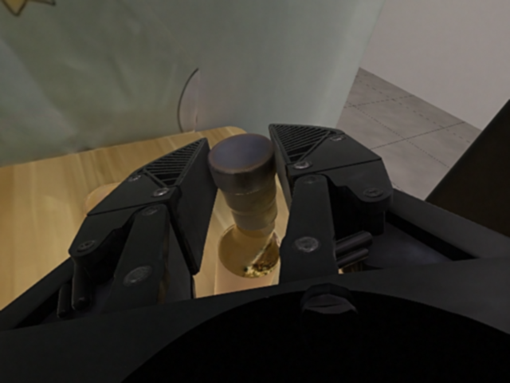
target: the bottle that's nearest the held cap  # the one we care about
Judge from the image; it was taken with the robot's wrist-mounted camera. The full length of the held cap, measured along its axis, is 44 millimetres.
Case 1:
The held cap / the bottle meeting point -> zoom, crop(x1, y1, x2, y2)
crop(180, 100, 340, 260)
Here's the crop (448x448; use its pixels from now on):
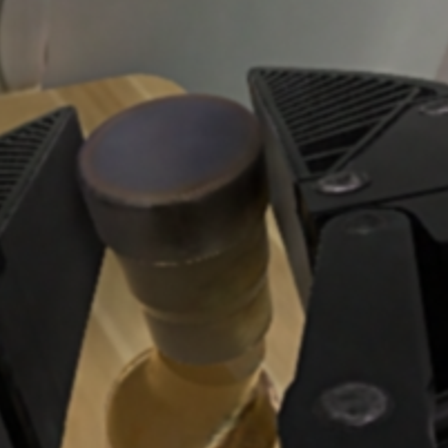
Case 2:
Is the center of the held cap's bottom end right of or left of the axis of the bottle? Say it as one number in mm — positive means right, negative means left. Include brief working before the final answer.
Leading end at (210, 317), bottle at (210, 340)
Gap along the axis ≈ 10.3 mm
Pushed straight on, it lands at (203, 347)
Its miss has a component of 5.3 px left
Scale that way ≈ 4.5 px/mm
Offset = 5.3 / 4.5 = 1.2 mm
So: -1.2
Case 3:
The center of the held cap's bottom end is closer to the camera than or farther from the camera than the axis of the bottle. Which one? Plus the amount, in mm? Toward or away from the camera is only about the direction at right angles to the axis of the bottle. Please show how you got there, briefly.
Leading end at (210, 317), bottle at (210, 340)
Gap along the axis ≈ 10.3 mm
Pushed straight on, it lands at (203, 347)
Its miss has a component of 8.1 px closer to the camera
Scale that way ≈ 3.48 px/mm
Offset = 8.1 / 3.48 = 2.3 mm
So: Closer, 2.3 mm
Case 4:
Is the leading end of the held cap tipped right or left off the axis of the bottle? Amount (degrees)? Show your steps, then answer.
Leading end at (210, 317)
30 mm back along its center line: (181, 208)
If it were straight, that would be at (233, 209)
The difference has a component of 50.4 px left
At about 5.44 px/mm, that's 50.4 / 5.44 = 9.3 mm
Its tail end leans asin(9.3 / 30) = 18° that way, so its leading end points right
So: Right, 18°
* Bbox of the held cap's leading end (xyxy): [148, 273, 273, 366]
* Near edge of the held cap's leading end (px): (200, 367)
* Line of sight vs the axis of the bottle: 40°
